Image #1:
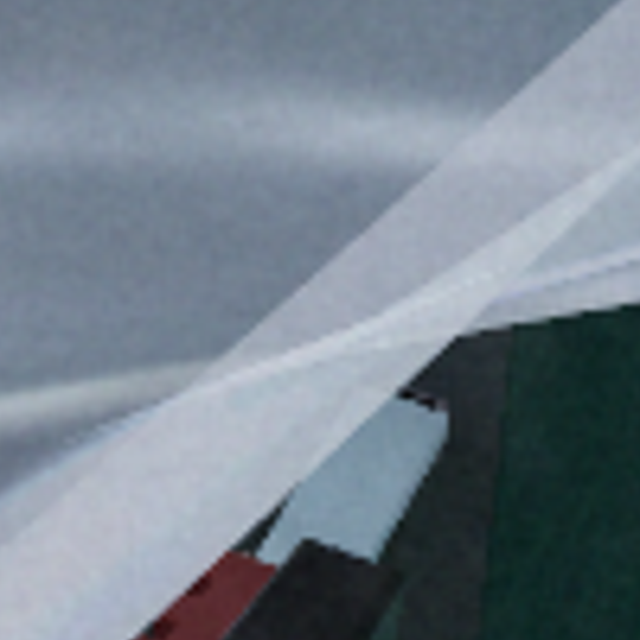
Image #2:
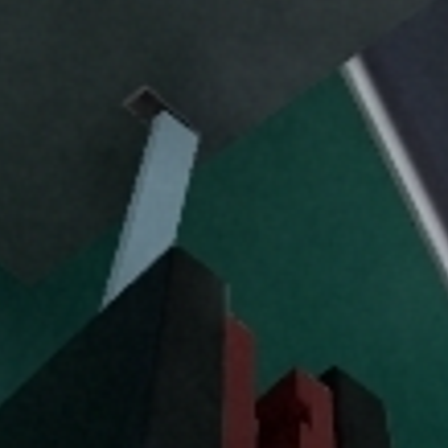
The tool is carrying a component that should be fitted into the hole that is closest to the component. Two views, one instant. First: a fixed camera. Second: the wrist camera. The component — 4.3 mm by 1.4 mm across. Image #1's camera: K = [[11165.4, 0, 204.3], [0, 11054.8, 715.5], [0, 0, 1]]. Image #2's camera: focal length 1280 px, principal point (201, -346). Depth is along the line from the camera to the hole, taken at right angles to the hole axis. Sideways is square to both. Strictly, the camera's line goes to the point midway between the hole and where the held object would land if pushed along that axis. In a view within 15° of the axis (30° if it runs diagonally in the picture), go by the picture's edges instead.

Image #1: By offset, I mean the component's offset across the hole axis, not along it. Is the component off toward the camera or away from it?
toward
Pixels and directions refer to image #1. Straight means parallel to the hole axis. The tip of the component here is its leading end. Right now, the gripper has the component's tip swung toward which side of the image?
Left
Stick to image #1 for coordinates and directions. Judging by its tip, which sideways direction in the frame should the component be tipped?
Right
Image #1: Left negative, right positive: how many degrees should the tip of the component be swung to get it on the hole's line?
4.1°
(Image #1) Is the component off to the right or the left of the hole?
It's off to the right.
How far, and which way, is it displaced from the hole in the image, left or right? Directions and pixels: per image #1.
1.2 mm right
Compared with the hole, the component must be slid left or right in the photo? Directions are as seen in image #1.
Left
